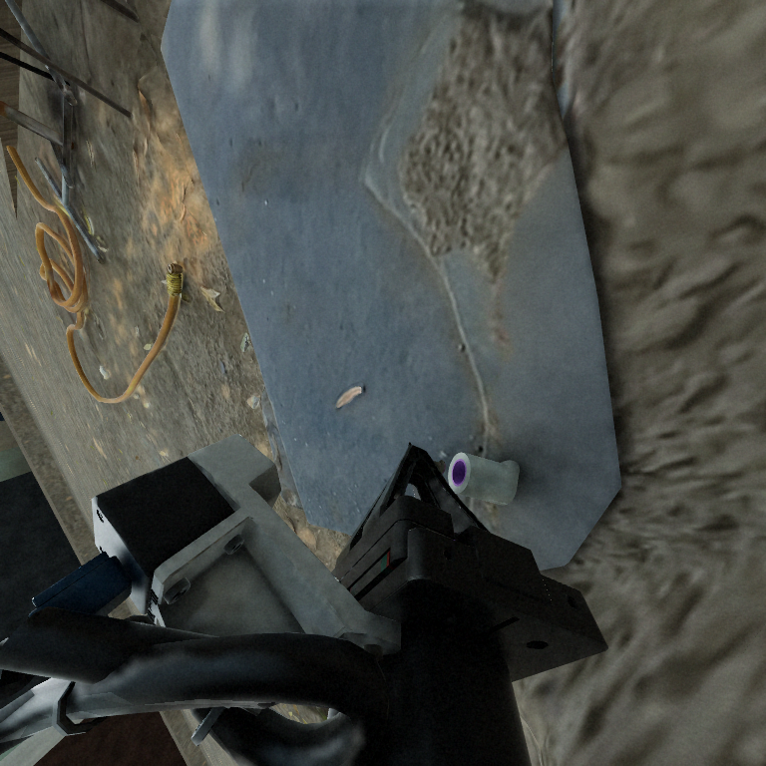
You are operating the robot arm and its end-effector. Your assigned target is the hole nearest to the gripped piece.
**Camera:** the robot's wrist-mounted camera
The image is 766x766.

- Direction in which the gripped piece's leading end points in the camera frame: [0.94, 0.29, 0.20]
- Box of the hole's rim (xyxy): [452, 460, 465, 484]
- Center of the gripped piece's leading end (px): (443, 467)
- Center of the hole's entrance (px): (458, 472)
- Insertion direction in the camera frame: [0.93, 0.30, 0.19]
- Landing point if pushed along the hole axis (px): (456, 471)
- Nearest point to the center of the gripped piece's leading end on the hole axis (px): (445, 468)
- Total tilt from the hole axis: 1 deg
